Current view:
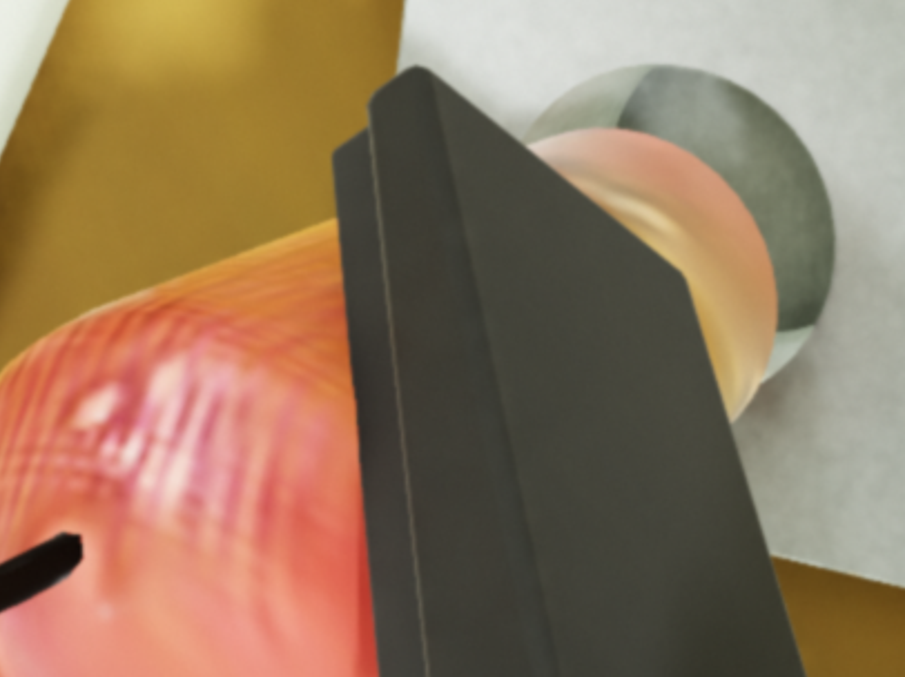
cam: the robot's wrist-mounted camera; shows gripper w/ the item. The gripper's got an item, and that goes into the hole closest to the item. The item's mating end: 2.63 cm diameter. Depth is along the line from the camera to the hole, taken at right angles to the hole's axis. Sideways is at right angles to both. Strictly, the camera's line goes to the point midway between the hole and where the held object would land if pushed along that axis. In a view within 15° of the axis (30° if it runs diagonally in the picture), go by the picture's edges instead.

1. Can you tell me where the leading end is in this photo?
(613, 298)
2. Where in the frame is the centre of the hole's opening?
(662, 238)
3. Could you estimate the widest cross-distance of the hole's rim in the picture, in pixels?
351 px
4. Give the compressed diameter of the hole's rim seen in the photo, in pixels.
328 px
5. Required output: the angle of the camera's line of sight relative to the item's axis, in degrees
22°
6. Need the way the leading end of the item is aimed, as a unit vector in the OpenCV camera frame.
[0.36, -0.21, 0.91]
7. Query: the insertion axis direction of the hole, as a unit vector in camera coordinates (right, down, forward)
[0.35, -0.23, 0.91]
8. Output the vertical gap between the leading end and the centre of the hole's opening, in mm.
6.1 mm
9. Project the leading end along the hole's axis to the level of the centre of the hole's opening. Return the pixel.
(638, 282)
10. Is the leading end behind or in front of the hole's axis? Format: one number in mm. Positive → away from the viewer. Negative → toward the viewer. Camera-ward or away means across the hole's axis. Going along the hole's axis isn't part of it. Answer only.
3.6
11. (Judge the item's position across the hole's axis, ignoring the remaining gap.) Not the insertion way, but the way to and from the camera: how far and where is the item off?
3.6 mm too far from the camera
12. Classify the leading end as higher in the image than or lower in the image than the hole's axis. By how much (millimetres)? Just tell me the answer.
lower, 1.9 mm
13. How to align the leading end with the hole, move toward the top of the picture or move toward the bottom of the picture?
up
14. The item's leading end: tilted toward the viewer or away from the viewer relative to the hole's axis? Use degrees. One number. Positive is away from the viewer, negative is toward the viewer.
0
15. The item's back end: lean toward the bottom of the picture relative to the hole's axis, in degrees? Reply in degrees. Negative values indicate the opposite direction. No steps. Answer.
-1
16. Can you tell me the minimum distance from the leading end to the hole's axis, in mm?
4.1 mm
